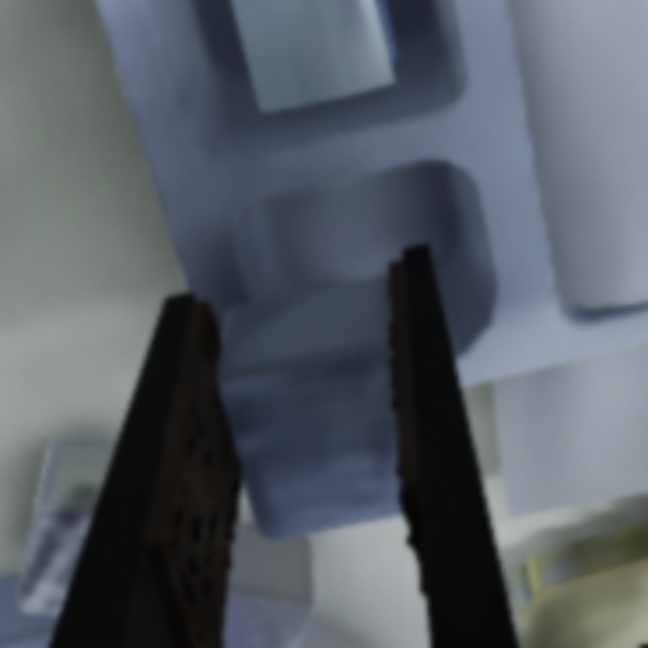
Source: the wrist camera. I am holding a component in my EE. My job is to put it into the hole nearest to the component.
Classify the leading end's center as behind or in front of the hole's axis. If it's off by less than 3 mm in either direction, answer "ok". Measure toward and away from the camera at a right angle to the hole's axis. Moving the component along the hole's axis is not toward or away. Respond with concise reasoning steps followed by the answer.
Leading end at [331, 366], hole at [369, 276]
Gap along the axis ≈ 2.7 mm
Pushed straight in, it lands at [330, 354]
Its miss has a component of 73.1 px away from the viewer
Scale that way ≈ 5.14 px/mm
Offset = 73.1 / 5.14 = 14.2 mm
=> behind
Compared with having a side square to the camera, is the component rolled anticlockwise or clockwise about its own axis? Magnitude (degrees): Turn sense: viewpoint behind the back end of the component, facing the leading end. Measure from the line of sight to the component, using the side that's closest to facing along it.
anticlockwise, 12 deg
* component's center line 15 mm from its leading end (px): [330, 438]
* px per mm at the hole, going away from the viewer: 5.3
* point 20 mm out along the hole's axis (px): [379, 365]
